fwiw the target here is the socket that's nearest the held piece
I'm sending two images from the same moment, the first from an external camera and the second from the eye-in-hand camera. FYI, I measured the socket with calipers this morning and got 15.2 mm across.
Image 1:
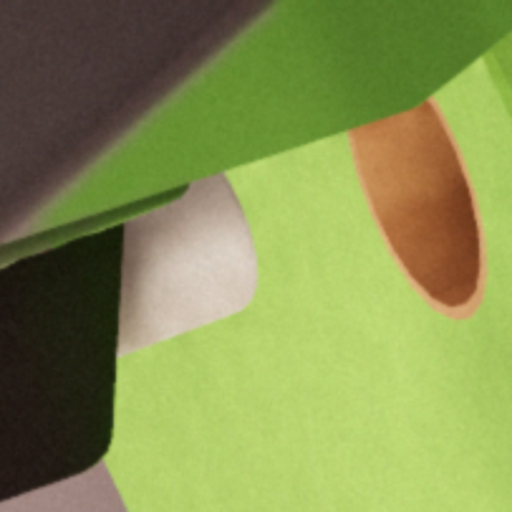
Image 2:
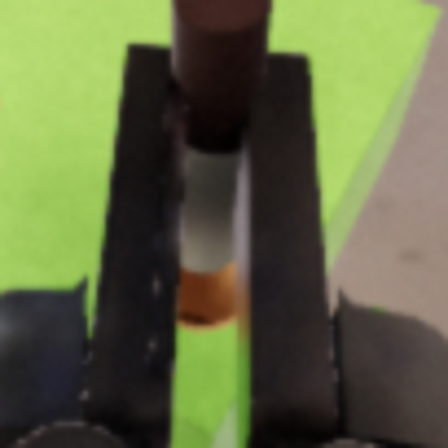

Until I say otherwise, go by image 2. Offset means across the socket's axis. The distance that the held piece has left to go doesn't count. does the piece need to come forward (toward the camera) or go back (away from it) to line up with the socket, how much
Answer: back, 2.9 mm
